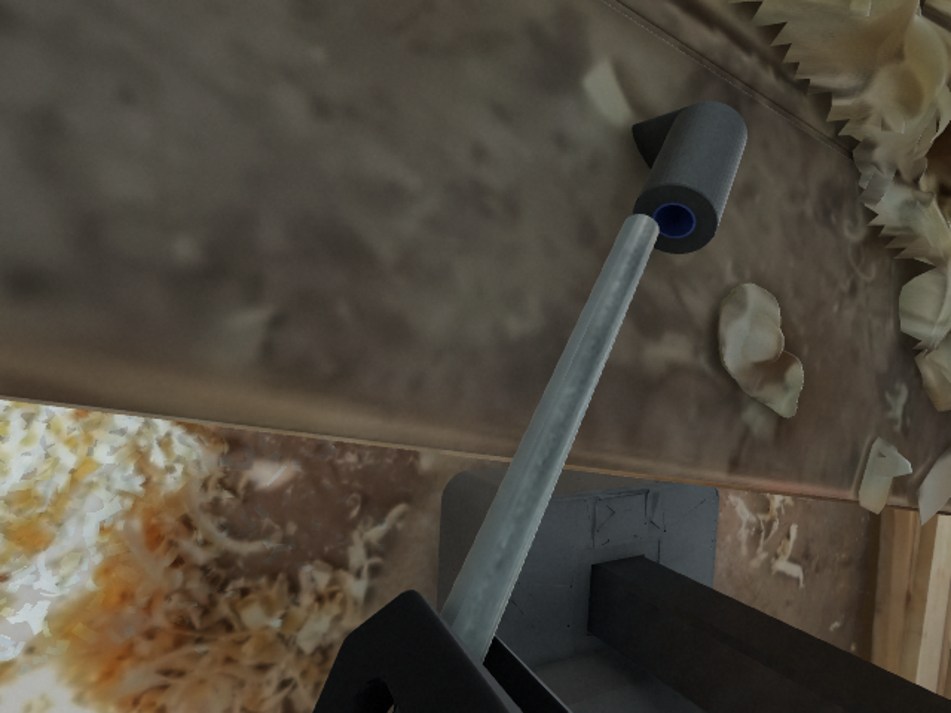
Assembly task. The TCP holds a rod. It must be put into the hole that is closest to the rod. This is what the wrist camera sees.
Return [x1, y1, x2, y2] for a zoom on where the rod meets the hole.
[560, 140, 760, 340]
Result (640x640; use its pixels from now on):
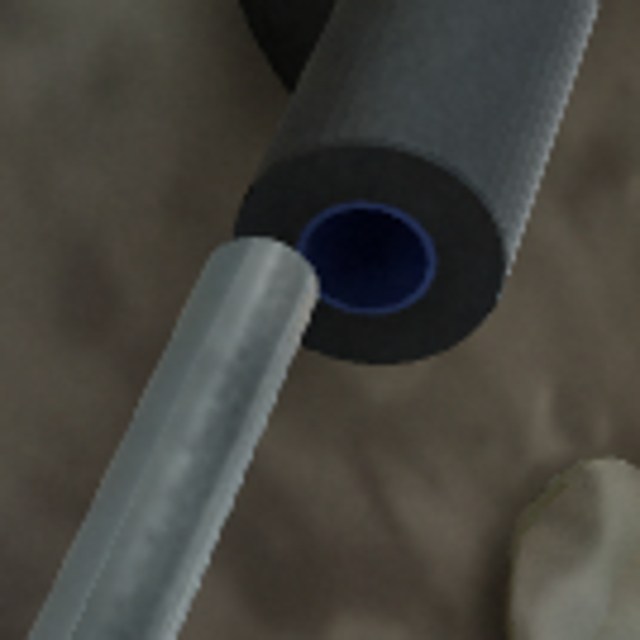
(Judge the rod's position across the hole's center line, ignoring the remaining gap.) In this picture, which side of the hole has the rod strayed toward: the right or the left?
It has strayed toward the left.
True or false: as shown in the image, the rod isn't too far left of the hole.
False
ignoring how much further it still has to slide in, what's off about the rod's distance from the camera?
it's too close
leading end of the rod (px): (262, 277)
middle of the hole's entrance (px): (365, 259)
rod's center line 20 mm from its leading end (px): (184, 454)
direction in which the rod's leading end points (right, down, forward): [0.41, -0.72, 0.56]
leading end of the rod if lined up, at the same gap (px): (325, 357)
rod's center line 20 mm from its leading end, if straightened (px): (184, 451)
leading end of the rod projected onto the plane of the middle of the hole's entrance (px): (306, 181)
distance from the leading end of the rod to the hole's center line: 8 mm
